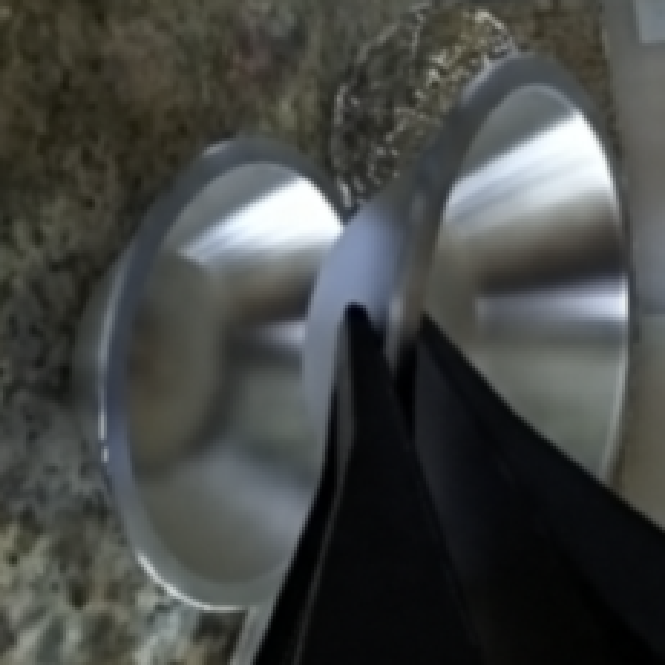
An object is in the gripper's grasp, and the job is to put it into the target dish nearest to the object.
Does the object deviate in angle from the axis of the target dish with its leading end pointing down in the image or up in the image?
Up

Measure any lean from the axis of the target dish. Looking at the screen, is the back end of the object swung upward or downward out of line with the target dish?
downward

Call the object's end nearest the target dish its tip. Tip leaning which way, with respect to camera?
Away from the camera.

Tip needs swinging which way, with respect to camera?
Toward the camera.

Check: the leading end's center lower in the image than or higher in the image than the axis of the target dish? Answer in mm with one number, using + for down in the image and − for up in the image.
-13

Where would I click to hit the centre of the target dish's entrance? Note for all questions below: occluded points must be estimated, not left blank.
(278, 377)

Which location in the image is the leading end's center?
(390, 340)

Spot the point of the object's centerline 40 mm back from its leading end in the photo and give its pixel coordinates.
(526, 352)

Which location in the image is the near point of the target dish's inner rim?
(127, 369)

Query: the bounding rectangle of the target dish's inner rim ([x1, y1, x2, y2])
[127, 162, 369, 587]

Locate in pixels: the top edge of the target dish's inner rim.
(294, 169)

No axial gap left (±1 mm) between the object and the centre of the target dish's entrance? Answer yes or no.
No

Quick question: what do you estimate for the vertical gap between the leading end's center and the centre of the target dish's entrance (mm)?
35 mm

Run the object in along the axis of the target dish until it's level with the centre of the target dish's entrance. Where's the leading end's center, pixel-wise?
(280, 335)

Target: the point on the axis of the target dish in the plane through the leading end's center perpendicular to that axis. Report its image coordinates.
(388, 386)
